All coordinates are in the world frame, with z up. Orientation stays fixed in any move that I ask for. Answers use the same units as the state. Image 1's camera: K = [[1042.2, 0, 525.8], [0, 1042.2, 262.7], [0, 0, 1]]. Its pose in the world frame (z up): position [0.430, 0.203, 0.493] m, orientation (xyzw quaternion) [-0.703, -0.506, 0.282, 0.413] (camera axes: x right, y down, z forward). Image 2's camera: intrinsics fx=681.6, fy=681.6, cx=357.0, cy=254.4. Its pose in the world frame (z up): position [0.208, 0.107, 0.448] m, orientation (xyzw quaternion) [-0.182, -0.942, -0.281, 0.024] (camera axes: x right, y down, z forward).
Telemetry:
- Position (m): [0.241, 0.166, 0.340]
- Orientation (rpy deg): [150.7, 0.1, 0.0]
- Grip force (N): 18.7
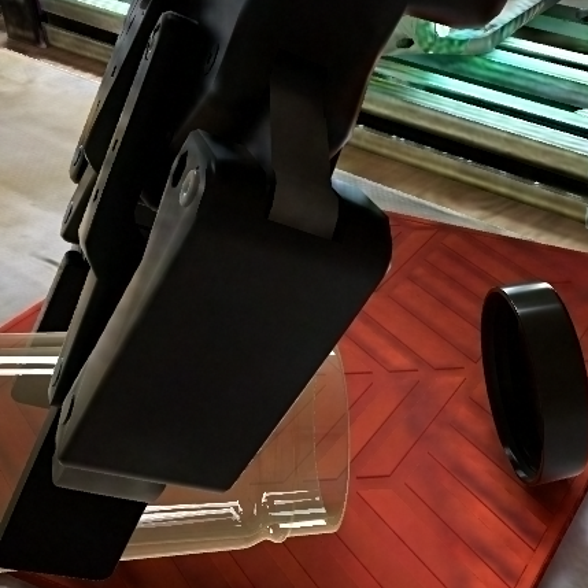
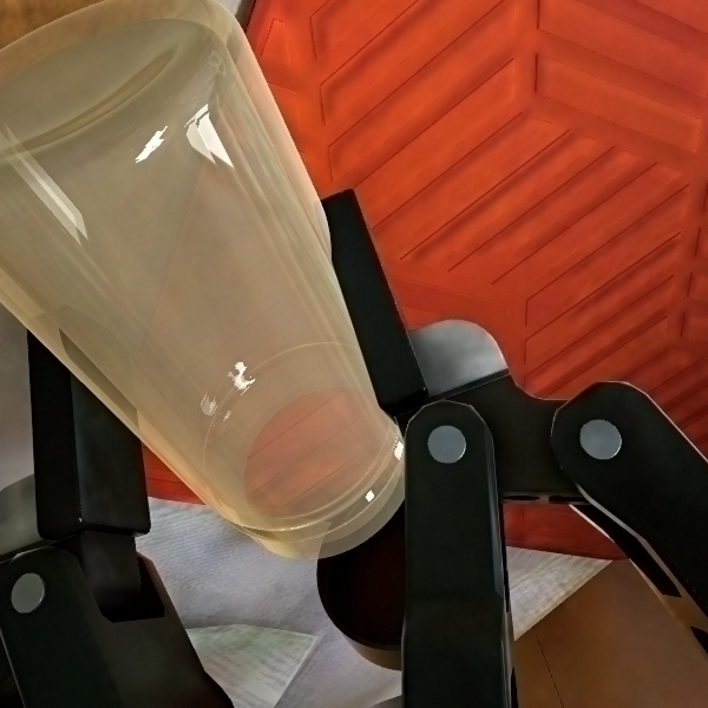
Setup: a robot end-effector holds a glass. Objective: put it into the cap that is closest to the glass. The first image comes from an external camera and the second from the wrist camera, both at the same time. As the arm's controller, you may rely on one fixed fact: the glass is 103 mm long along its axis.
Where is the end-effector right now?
[0.241, 0.166, 0.340]
